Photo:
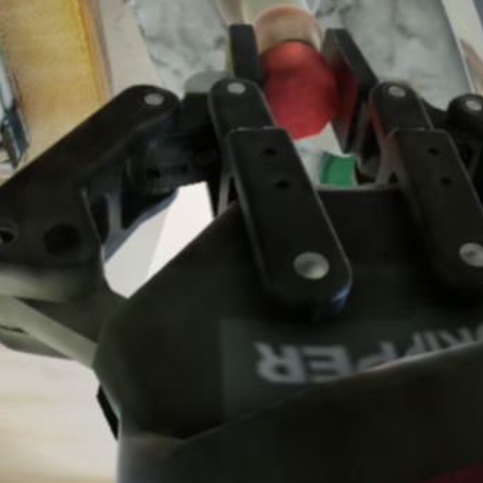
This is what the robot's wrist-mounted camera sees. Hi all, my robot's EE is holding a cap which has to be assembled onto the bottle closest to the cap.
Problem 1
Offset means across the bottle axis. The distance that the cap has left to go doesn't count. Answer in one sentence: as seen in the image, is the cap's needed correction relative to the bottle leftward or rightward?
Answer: Its needed correction is rightward.

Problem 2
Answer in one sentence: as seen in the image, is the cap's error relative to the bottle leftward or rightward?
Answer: Its error is leftward.

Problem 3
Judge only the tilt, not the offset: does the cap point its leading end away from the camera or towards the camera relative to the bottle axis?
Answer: Towards

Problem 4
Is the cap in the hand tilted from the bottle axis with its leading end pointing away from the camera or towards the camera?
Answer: Towards

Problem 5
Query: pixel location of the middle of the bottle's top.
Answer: (292, 66)

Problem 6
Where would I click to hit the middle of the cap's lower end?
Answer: (288, 79)

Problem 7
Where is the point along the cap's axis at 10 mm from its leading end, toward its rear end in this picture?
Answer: (293, 96)

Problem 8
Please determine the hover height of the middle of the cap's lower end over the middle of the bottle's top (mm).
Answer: 7.7

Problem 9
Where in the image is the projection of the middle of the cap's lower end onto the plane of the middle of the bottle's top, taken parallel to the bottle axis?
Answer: (285, 68)

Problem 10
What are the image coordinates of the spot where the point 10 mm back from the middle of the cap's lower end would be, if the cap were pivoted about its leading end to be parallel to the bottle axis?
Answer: (292, 94)

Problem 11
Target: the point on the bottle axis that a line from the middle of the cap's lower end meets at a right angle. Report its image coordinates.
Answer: (295, 76)
